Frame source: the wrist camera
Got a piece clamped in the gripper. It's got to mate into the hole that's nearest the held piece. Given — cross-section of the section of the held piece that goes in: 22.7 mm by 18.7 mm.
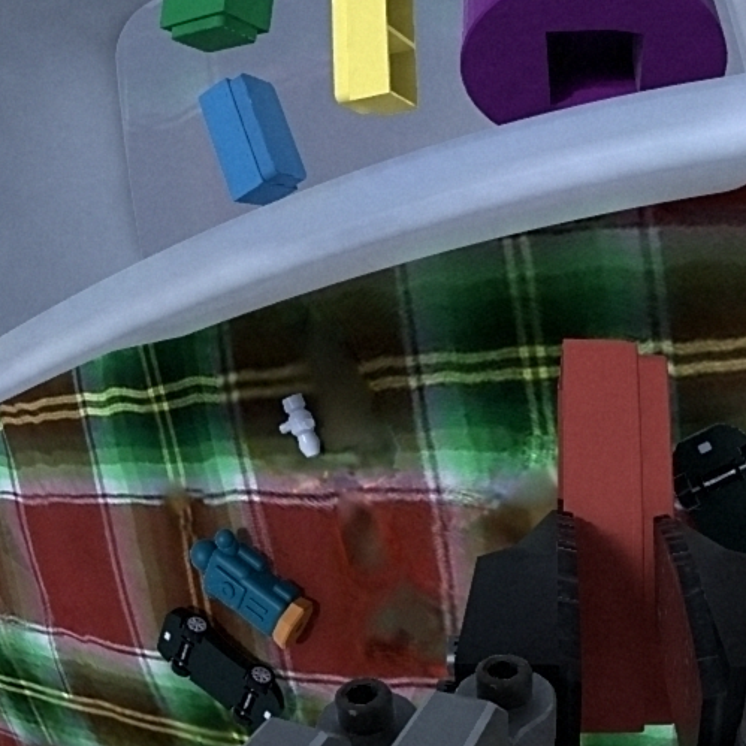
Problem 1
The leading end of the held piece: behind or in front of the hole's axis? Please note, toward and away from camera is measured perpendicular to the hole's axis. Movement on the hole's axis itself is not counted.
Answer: Behind
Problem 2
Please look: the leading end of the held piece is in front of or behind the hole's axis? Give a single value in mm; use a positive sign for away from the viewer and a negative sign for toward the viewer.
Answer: 9.3
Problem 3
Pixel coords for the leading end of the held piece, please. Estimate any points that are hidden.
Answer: [609, 366]
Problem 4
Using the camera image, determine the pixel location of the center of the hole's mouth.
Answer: [594, 70]
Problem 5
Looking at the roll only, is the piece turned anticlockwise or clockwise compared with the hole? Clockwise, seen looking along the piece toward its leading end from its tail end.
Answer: Clockwise
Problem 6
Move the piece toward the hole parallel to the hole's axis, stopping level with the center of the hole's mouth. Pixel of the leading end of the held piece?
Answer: [586, 98]
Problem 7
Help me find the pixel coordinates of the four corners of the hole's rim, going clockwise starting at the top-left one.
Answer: [545, 32], [644, 29], [638, 105], [550, 107]
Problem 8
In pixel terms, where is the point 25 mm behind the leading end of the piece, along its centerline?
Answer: [611, 493]
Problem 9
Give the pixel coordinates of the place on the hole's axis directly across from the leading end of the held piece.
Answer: [621, 345]
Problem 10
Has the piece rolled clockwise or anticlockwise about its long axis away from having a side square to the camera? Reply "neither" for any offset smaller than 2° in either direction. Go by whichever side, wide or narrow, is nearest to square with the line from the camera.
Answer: Clockwise
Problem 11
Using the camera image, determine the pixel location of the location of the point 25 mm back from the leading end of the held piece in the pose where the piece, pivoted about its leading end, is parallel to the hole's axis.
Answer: [616, 494]
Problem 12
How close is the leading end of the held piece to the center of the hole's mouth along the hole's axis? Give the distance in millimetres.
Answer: 70.9 mm
